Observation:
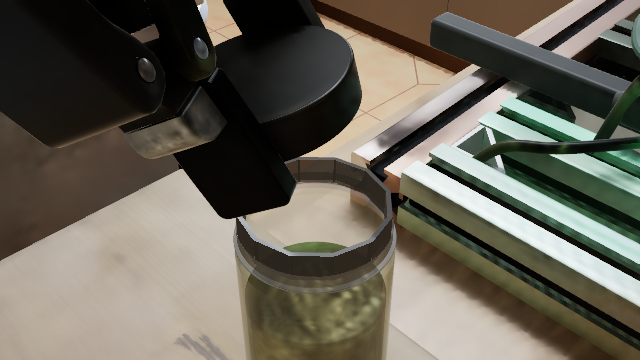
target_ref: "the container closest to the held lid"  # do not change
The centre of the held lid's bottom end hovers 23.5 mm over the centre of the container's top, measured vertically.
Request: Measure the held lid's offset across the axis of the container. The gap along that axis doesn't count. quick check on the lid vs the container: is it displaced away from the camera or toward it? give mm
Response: away from the camera, 11.8 mm
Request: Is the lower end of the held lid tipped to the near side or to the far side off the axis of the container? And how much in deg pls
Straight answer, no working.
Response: 0 degrees
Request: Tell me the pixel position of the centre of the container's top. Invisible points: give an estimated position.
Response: [314, 202]
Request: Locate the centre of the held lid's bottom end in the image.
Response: [271, 110]
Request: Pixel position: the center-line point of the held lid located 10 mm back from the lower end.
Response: [261, 79]
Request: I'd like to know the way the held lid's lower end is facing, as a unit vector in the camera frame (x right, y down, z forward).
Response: [0.21, 0.76, 0.61]
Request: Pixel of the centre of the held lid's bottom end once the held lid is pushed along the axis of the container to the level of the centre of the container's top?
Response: [274, 178]
